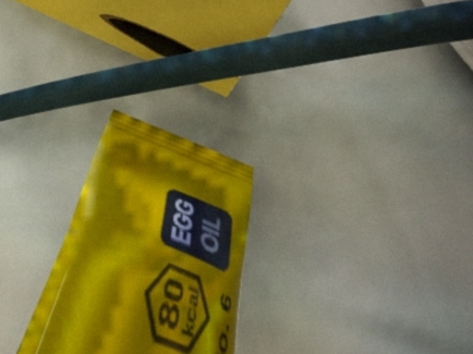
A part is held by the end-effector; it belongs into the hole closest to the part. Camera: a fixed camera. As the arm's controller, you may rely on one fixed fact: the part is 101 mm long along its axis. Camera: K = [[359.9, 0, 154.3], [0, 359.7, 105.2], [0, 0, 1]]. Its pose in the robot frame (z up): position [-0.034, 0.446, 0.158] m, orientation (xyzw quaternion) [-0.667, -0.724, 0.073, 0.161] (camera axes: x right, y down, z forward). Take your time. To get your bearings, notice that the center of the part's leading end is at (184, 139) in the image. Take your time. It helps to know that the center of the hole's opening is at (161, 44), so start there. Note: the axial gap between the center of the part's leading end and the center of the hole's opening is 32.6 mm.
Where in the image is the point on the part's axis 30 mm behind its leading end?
(144, 308)
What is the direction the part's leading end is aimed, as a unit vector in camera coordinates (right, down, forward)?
[0.24, -0.70, 0.68]
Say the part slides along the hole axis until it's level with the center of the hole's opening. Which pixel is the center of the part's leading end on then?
(200, 59)
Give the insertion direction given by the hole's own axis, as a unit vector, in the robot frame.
[-0.81, 0.22, -0.54]
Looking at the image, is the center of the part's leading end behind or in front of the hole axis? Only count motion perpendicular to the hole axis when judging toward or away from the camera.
Behind
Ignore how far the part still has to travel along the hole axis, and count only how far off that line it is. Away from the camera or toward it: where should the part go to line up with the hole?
Toward it
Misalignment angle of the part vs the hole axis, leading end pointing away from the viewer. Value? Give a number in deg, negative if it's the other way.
-11
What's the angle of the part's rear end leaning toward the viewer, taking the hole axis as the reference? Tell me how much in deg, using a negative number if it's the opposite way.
-11
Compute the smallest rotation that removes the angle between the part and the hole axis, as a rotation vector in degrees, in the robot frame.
[-3, -10, 0]
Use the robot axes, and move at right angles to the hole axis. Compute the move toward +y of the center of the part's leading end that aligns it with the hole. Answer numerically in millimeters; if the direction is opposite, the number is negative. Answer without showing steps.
-10.6
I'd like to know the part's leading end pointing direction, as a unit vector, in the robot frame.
[-0.89, 0.24, -0.38]
